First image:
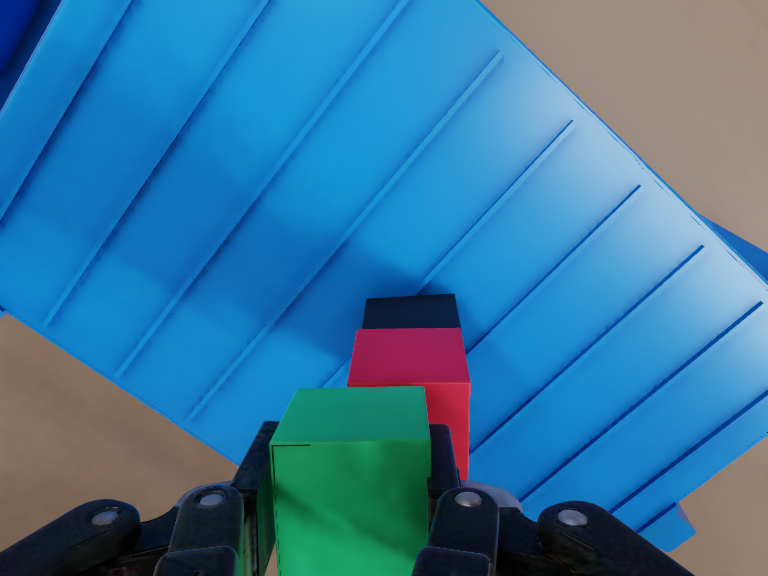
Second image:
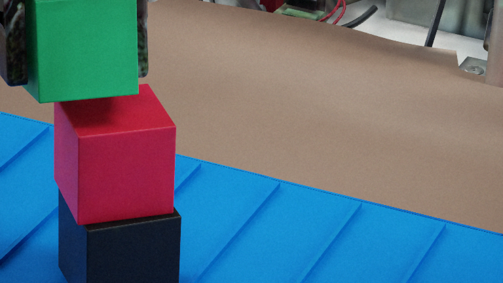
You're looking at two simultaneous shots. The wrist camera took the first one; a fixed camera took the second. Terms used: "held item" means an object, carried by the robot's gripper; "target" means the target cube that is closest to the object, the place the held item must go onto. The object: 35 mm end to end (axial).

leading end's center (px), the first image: (362, 446)
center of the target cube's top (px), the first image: (409, 434)
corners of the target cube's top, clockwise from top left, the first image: (346, 382), (471, 381), (468, 482), (352, 482)
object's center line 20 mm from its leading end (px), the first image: (357, 482)
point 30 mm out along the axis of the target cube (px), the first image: (410, 508)
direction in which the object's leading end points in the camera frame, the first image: [0.03, -0.17, 0.99]
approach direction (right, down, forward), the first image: [0.04, -0.38, 0.93]
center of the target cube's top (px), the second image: (114, 109)
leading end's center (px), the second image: (76, 87)
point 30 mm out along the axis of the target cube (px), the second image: (115, 31)
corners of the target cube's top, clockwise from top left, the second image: (53, 92), (148, 82), (177, 126), (78, 137)
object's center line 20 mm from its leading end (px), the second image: (74, 31)
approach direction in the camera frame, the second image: [-0.05, 0.89, 0.46]
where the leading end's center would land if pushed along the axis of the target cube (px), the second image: (76, 110)
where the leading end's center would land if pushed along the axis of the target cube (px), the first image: (364, 427)

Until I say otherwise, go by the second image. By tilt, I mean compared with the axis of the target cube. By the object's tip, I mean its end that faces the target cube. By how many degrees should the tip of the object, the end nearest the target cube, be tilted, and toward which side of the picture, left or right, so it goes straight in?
2° to the left

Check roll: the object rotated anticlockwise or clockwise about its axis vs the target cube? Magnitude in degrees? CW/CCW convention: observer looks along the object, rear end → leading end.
0°

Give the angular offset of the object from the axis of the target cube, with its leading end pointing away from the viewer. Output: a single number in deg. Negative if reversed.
-12

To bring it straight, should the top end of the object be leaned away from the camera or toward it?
Lean it 12 degrees toward the camera.

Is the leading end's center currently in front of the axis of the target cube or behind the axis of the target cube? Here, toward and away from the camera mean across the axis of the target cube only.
in front

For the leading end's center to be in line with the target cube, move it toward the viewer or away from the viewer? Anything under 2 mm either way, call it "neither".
neither
